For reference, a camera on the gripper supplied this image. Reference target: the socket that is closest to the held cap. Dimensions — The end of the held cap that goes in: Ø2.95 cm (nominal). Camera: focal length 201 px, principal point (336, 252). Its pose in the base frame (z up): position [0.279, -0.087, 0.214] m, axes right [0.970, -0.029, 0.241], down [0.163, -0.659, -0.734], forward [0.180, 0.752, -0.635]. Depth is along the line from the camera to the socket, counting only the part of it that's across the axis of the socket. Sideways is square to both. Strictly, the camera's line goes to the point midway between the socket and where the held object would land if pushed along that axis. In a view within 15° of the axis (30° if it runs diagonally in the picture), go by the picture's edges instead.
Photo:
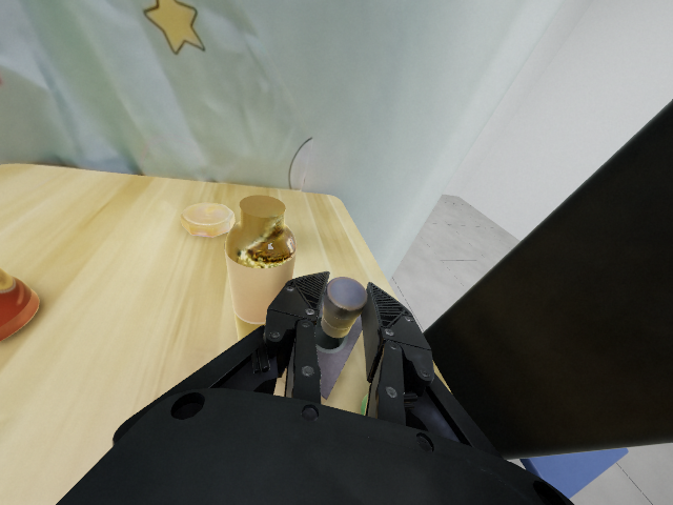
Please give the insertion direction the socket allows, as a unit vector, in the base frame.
[0.00, 0.00, -1.00]
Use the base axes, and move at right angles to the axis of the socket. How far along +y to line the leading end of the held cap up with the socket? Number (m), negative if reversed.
0.0008
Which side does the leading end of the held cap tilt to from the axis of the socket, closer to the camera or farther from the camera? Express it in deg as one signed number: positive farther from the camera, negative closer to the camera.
-1.2
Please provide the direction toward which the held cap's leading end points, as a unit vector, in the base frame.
[0.05, -0.05, -1.00]
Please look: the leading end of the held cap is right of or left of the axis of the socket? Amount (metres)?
0.0033 m right
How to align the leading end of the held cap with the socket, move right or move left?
left
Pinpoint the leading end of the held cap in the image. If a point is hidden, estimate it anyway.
(335, 324)
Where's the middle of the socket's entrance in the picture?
(328, 331)
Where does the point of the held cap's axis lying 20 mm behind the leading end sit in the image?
(340, 310)
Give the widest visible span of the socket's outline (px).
35
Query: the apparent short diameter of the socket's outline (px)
31
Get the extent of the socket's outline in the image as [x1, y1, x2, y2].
[311, 316, 344, 349]
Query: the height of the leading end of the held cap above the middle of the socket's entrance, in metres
0.0167
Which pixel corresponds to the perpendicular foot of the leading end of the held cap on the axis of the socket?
(332, 322)
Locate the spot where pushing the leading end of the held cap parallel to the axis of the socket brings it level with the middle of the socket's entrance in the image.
(331, 333)
